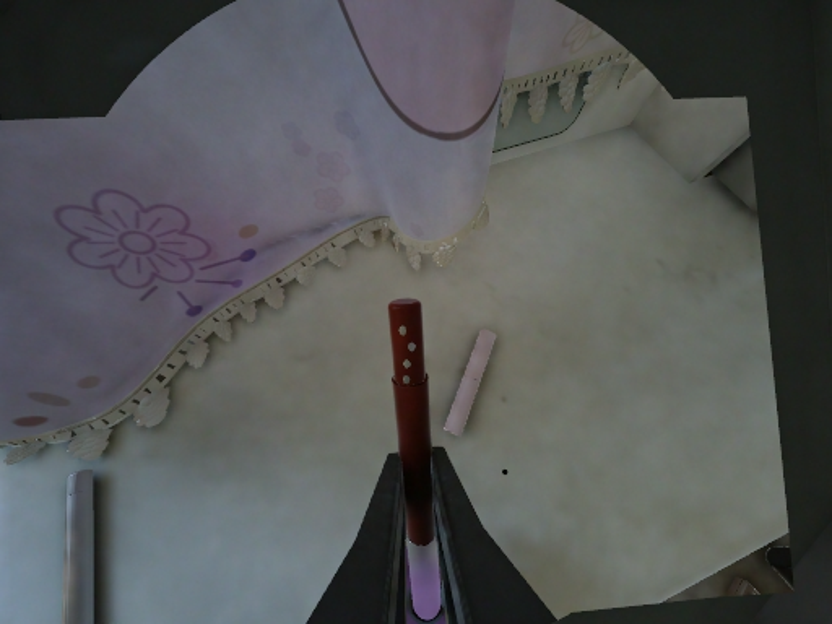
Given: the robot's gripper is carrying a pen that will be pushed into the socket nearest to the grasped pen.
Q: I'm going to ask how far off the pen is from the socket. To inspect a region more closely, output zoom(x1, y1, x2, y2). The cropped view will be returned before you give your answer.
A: zoom(360, 454, 530, 624)
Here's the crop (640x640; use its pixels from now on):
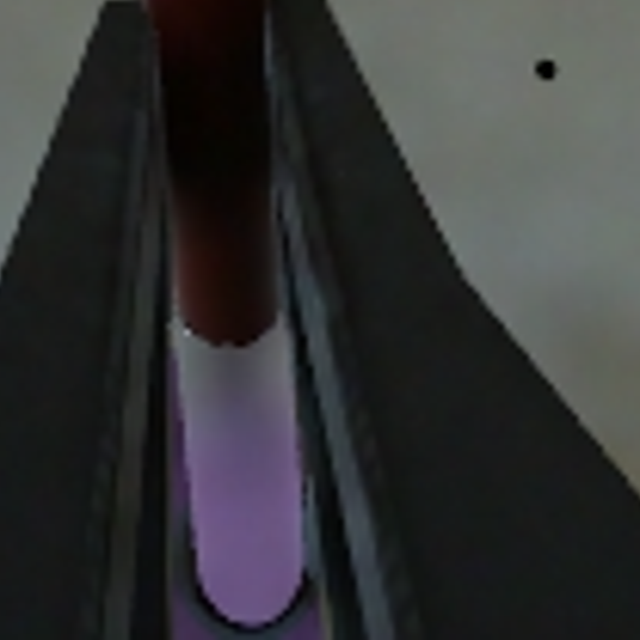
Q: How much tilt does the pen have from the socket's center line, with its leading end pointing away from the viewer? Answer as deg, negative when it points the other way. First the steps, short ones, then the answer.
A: If it were straight, the pen would be seen about 33° from end-on
It's seen about 27° from end-on
Its rear end leans 33 - 27 = 6° toward the viewer, so its leading end points away from the viewer
=> 6
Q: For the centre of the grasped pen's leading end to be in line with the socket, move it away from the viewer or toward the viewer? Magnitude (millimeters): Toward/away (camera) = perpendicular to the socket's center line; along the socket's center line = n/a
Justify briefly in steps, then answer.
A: Leading end at (250, 557), socket at (249, 547)
Gap along the axis ≈ 3.4 mm
Pushed straight in, it lands at (252, 581)
Its miss has a component of 33.5 px toward the viewer
Scale that way ≈ 10.92 px/mm
Offset = 33.5 / 10.92 = 3.1 mm
=> 3.1 mm away
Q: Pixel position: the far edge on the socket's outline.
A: (242, 473)
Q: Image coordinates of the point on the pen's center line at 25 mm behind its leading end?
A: (238, 398)
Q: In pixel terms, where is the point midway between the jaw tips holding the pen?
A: (210, 26)
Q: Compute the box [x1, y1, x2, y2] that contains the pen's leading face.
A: [197, 492, 302, 628]
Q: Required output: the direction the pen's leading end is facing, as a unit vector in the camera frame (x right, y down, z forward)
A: [0.06, 0.96, 0.28]
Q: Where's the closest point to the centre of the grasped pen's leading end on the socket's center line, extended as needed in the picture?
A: (246, 524)
